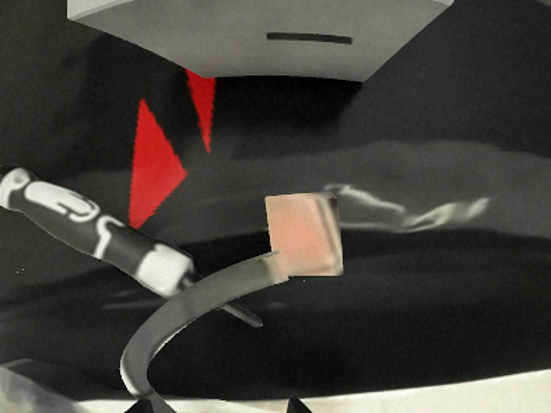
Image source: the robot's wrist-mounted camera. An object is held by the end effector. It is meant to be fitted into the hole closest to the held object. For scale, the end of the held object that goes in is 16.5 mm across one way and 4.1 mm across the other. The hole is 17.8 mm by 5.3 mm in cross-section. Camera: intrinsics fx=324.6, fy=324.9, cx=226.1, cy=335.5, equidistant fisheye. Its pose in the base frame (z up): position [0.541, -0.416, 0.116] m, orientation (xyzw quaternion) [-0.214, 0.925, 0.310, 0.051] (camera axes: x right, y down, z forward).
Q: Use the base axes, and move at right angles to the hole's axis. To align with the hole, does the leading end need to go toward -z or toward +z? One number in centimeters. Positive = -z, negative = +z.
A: 0.42
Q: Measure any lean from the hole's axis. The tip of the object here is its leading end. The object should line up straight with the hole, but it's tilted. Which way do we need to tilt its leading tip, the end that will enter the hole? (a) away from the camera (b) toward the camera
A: a
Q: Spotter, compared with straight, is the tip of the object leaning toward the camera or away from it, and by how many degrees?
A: Toward the camera, 7°
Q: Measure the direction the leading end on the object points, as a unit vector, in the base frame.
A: [0.37, -0.92, 0.13]
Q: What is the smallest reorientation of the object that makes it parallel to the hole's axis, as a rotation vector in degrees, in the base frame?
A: [7, 3, 1]
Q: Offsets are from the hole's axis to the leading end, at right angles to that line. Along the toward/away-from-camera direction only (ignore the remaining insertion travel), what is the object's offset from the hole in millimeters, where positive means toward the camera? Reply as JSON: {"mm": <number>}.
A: {"mm": 4.2}
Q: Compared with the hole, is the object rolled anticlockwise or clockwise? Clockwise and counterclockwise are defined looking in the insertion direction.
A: Clockwise
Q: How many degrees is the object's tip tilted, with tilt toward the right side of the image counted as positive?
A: 2°
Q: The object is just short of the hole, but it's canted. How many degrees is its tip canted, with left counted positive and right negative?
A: -2°
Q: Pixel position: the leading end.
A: [306, 192]
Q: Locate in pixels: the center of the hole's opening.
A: [309, 37]
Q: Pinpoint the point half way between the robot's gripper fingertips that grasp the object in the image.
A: [222, 409]
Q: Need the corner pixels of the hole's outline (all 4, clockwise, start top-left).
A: [263, 32], [355, 37], [351, 44], [266, 40]
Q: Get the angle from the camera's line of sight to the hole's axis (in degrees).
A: 71 deg
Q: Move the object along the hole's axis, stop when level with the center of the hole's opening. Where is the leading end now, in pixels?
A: [308, 31]
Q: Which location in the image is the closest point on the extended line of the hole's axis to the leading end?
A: [307, 189]
